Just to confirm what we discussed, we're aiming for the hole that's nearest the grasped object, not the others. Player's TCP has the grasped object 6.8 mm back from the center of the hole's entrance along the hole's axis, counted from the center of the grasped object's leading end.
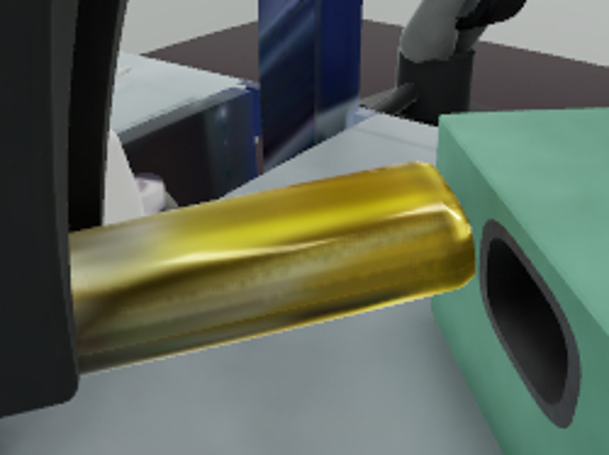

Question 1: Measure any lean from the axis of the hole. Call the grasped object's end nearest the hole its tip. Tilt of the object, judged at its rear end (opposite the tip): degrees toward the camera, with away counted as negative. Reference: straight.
-3°
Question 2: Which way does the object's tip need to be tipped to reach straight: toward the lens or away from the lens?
Away from the lens, by 3°.
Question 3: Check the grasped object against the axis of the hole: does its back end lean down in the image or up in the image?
down
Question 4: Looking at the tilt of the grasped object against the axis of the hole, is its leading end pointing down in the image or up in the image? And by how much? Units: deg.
up, 5°
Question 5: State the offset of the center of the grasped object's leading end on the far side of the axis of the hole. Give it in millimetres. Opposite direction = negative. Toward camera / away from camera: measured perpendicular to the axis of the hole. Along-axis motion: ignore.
+0.5
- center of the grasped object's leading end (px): (453, 216)
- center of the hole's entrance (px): (521, 317)
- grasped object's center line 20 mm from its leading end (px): (294, 251)
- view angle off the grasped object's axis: 76°
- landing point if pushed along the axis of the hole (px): (504, 211)
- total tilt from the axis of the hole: 6°
